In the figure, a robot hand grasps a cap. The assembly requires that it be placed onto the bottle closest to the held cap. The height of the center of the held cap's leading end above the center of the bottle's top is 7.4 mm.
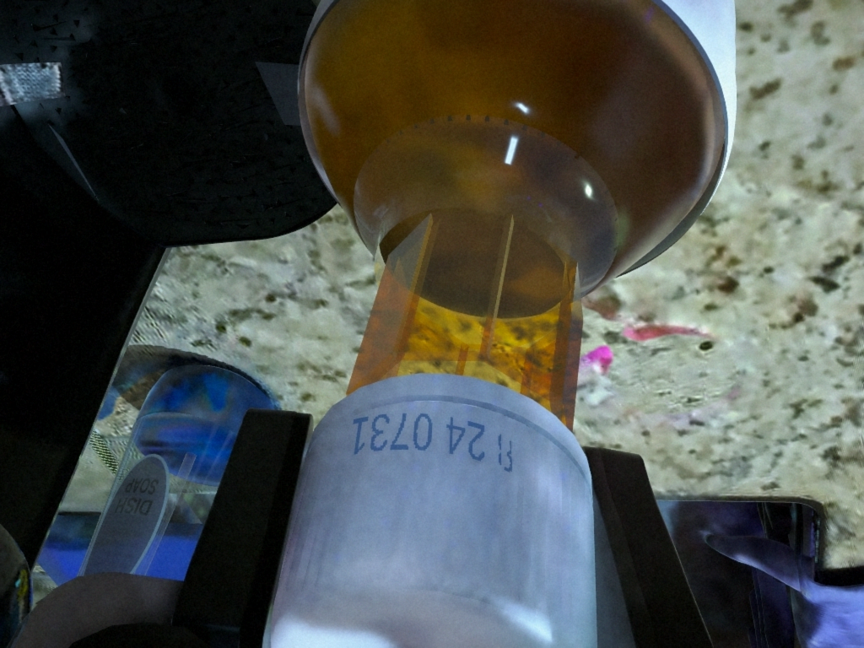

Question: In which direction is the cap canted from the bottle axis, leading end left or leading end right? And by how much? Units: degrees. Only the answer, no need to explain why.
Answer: left, 3°

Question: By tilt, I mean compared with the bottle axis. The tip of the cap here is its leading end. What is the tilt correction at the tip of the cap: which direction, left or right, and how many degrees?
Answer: Right, 3°

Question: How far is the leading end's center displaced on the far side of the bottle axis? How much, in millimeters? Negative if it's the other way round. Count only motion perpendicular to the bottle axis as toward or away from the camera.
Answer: +0.1

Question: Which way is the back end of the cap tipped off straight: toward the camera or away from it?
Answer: The back end is tipped toward the camera.

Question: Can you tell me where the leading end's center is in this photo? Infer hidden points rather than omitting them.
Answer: (446, 480)

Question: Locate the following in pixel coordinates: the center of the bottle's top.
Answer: (458, 425)

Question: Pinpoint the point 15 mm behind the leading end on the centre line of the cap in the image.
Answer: (431, 600)

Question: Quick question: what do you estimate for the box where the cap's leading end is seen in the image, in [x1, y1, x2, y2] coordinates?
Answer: [307, 371, 591, 570]

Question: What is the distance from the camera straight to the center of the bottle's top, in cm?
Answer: 10.6 cm

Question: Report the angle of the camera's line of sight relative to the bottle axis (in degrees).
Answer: 53°

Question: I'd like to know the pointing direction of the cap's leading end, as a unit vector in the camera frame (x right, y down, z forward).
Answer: [0.11, -0.62, 0.78]

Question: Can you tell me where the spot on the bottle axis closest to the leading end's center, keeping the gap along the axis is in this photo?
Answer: (446, 480)

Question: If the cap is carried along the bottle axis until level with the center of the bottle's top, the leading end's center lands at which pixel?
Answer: (458, 425)
